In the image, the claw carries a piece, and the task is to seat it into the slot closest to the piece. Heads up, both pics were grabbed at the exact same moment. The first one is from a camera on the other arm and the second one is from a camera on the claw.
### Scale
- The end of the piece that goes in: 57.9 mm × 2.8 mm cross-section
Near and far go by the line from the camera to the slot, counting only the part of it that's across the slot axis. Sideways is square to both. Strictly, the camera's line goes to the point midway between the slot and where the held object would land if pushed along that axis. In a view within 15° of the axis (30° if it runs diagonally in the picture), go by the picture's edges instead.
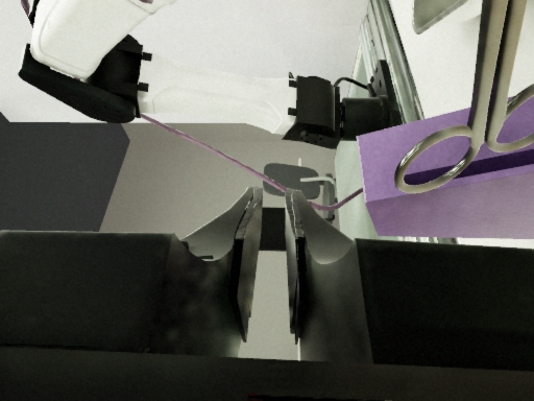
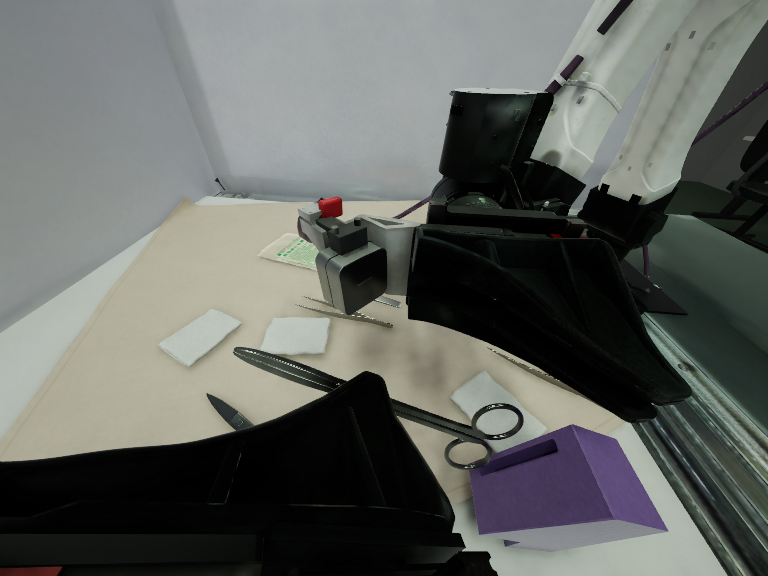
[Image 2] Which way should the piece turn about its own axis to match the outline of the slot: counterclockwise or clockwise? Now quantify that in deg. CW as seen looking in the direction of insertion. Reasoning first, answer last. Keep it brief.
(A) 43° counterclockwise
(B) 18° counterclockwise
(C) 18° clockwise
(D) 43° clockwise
Across its leading end, its midline runs from (481, 466) to (524, 423)
Matched to the slot, that would run from (478, 455) to (529, 434)
So it's rolled about 18° counterclockwise
So: C
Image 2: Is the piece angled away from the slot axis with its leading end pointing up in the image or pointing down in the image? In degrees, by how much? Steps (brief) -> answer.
Leading end at (502, 445)
50 mm back along its center line: (431, 420)
If it were straight, that would be at (431, 425)
The difference has a component of 5.0 px up in the image
At about 1.97 px/mm, that's 5.0 / 1.97 = 2.5 mm
Its rear end leans asin(2.5 / 50) = 3° that way, so its leading end points down in the image
So: Down, 3°
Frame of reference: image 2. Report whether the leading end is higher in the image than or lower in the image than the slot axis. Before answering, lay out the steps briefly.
Leading end at (502, 445), slot at (513, 459)
Gap along the axis ≈ 8.7 mm
Pushed straight in, it lands at (513, 449)
Its miss has a component of 10.3 px up in the image
Scale that way ≈ 1.9 px/mm
Offset = 10.3 / 1.9 = 5.4 mm
So: Higher
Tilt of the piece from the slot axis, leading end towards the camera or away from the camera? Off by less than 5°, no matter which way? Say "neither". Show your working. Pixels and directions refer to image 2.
If it were straight, the piece would be seen about 46° from end-on
It's seen about 47° from end-on
Its rear end leans 47 - 46 = 1° away from the camera, so its leading end points towards the camera
So: neither
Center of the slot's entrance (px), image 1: (480, 166)
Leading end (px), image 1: (479, 165)
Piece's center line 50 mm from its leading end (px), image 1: (496, 51)
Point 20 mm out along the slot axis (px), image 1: (485, 132)
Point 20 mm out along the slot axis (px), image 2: (486, 452)
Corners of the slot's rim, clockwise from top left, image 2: (478, 465), (553, 438), (559, 451), (480, 476)
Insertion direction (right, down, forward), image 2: [0.90, 0.37, 0.23]
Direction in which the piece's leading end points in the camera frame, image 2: [0.89, 0.41, 0.19]
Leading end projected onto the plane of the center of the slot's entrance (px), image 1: (477, 178)
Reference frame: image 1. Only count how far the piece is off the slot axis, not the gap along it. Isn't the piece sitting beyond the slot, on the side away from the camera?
No
